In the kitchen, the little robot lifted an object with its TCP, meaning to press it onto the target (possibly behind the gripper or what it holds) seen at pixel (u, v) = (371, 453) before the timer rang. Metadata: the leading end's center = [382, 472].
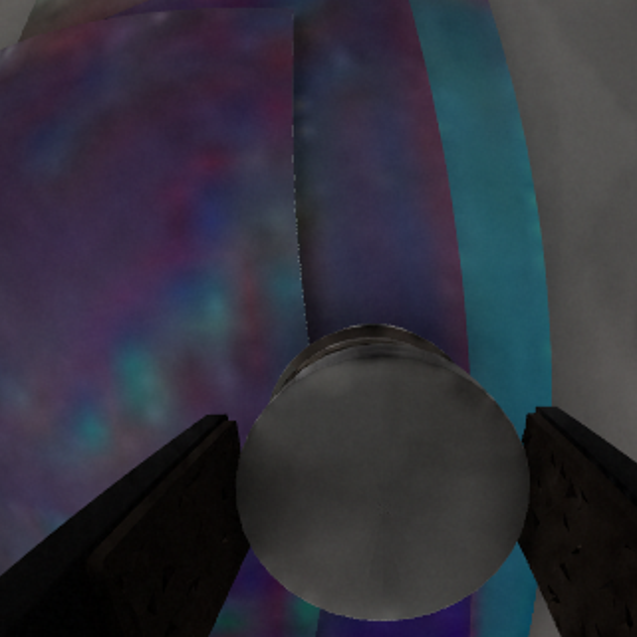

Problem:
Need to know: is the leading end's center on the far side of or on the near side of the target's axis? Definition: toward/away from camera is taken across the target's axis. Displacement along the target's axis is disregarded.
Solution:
far side
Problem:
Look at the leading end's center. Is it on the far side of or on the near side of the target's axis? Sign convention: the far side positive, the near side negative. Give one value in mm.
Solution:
2.2
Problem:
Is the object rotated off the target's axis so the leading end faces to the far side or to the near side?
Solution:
near side
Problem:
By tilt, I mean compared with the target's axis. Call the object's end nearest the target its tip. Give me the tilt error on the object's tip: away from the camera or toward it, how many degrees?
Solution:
Toward the camera, 4°
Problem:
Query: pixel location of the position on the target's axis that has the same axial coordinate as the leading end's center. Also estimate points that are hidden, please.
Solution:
[371, 461]
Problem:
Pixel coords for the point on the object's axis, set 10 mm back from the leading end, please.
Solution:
[382, 495]
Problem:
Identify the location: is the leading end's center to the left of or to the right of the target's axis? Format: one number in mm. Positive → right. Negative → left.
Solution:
2.2
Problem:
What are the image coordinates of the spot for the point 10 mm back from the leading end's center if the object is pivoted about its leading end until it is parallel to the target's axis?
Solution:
[383, 491]
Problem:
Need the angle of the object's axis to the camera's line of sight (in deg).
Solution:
24
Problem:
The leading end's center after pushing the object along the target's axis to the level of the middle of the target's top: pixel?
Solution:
[382, 464]
